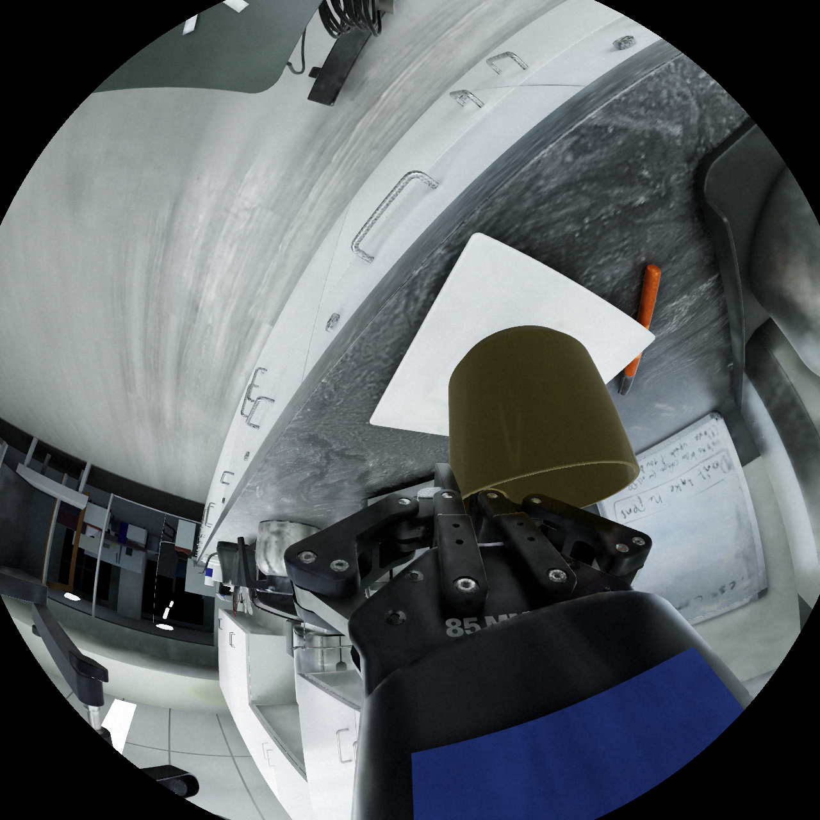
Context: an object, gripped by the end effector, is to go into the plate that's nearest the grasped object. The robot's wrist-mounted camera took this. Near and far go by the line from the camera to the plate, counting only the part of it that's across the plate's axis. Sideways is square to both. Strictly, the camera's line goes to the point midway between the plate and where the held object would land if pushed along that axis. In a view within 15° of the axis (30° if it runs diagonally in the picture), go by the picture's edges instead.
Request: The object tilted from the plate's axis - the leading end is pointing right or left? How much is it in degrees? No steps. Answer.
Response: right, 3°
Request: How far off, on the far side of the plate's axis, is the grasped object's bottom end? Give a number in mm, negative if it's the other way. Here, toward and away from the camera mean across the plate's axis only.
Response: -26.8
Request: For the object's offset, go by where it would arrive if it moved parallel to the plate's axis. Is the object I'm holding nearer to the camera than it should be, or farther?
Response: It's nearer than it should be.
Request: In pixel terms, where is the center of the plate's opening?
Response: (519, 377)
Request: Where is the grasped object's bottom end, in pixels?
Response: (517, 367)
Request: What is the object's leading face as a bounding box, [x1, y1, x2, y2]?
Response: [459, 323, 572, 400]
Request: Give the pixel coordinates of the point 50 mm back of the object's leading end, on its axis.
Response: (533, 431)
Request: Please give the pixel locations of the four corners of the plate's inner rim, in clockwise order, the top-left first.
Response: (488, 237), (651, 340), (528, 442), (378, 417)
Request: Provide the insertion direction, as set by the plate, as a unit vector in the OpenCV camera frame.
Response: [-0.06, -0.83, 0.56]
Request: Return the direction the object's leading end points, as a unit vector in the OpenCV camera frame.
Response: [-0.01, -0.84, 0.53]
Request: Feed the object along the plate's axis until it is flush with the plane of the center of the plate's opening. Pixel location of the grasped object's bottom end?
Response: (513, 355)
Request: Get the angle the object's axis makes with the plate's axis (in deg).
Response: 3°
